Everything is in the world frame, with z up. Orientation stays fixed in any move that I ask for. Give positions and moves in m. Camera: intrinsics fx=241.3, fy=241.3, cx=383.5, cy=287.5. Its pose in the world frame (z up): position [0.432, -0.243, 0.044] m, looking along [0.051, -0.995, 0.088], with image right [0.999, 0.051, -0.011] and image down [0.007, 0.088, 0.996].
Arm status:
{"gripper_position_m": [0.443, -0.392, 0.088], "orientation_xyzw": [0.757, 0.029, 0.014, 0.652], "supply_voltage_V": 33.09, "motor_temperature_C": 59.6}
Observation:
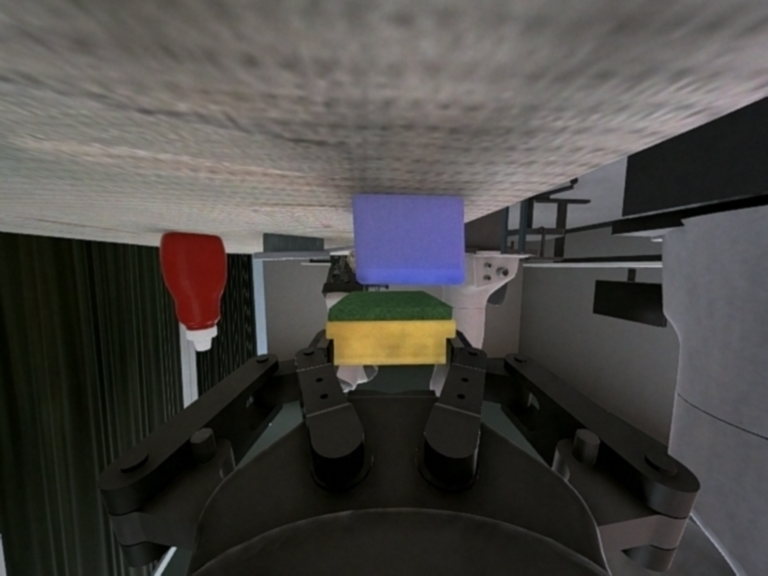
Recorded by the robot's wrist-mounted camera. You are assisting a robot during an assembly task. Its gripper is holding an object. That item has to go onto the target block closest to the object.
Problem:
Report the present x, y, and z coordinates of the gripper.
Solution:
[0.443, -0.392, 0.088]
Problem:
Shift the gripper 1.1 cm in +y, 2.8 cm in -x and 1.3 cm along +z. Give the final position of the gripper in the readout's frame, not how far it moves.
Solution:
[0.415, -0.381, 0.101]
